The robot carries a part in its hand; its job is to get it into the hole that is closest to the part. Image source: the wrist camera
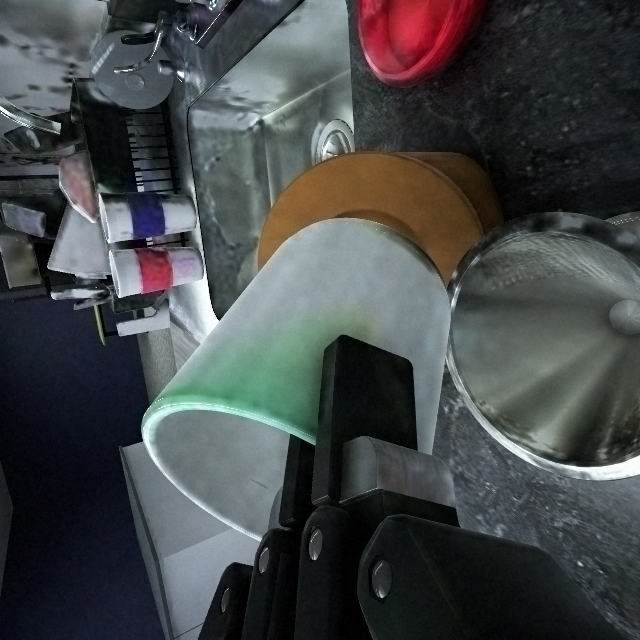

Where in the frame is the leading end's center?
(358, 295)
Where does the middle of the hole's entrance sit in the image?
(363, 276)
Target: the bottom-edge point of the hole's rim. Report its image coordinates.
(361, 337)
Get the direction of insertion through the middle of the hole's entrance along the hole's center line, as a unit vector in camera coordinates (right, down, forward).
[0.31, -0.32, 0.89]
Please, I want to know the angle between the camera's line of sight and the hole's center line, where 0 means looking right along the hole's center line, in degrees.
18.6°
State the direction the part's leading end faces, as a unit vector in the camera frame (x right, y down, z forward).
[0.34, -0.64, 0.69]
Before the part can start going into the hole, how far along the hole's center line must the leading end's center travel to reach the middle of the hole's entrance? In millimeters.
82.5 mm
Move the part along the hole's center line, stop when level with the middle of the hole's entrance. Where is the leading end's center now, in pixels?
(391, 256)
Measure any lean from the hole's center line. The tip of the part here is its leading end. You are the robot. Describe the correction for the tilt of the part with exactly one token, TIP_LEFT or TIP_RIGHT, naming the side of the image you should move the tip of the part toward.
TIP_LEFT
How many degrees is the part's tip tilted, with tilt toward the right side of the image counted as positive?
3.0°
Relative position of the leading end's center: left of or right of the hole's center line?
right
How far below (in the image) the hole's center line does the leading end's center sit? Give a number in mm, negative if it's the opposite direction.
-13.0
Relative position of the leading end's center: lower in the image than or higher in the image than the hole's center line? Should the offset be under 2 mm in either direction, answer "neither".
higher
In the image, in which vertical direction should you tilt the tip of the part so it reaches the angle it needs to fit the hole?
Down
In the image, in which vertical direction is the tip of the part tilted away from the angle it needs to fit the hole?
Up
